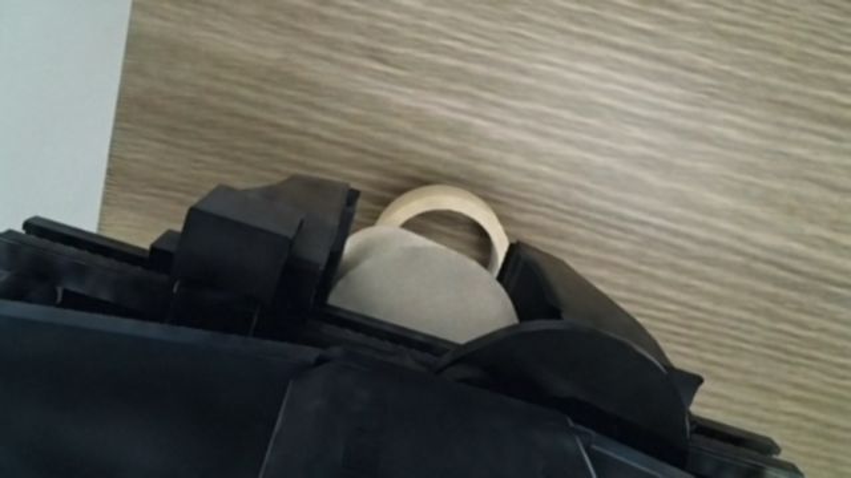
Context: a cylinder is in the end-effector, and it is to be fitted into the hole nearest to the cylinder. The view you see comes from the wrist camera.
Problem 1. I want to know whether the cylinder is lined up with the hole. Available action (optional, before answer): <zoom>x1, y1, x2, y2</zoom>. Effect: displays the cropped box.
<zoom>190, 68, 600, 478</zoom>
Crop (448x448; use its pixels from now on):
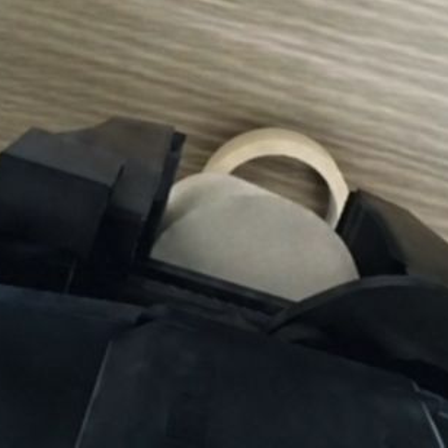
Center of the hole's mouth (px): (273, 216)
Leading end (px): (211, 233)
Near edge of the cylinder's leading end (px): (206, 172)
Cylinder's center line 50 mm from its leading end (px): (226, 263)
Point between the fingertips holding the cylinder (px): (245, 217)
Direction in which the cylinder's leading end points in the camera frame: [-0.11, -0.05, 0.99]
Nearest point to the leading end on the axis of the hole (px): (278, 238)
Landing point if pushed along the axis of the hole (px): (213, 210)
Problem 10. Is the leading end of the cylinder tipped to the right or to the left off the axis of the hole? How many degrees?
Left, 5°
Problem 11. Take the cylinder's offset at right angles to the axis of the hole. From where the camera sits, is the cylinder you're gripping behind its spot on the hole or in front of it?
In front
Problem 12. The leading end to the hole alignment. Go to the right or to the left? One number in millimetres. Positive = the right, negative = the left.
15.6
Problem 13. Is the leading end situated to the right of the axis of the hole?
No
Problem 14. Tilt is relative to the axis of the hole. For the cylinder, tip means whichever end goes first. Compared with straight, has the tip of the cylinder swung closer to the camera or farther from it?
farther
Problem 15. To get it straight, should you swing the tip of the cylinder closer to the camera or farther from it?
closer
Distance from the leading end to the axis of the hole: 15.9 mm
